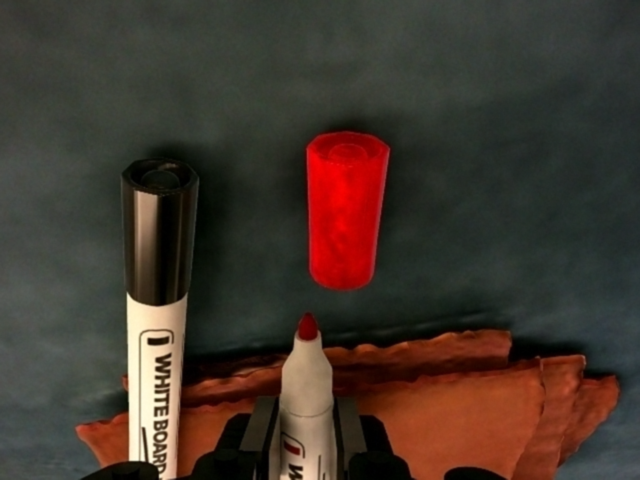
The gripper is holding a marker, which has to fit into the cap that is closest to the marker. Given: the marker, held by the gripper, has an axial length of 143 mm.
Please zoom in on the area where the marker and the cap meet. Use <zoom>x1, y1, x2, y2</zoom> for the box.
<zoom>180, 230, 400, 450</zoom>
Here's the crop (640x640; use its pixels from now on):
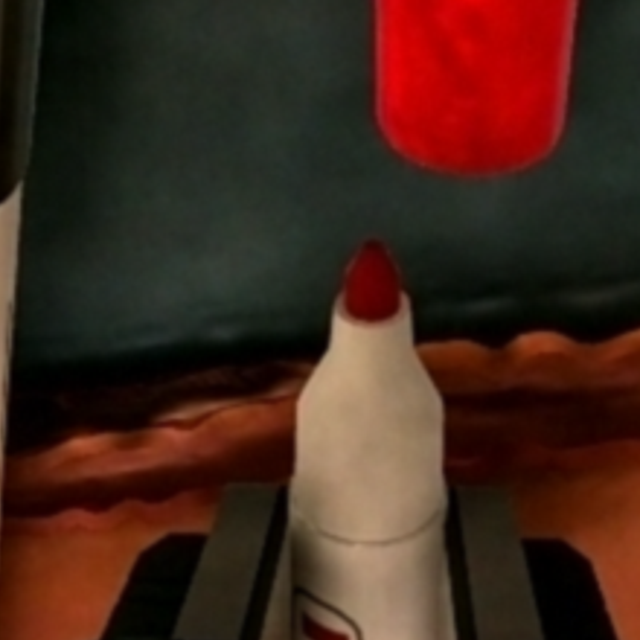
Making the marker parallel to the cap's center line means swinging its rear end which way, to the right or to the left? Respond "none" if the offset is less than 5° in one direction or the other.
none
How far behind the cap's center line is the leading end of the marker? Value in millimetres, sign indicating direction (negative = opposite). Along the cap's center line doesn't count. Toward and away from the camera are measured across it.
-2.9
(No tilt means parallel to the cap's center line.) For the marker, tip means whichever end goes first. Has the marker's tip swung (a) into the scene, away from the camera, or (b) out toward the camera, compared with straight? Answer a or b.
a
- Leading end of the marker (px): [373, 245]
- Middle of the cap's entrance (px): [470, 119]
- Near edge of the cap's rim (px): [471, 169]
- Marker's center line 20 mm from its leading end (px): [369, 435]
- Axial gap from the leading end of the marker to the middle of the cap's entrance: 11.0 mm
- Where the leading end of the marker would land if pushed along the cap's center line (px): [375, 137]
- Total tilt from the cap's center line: 7°
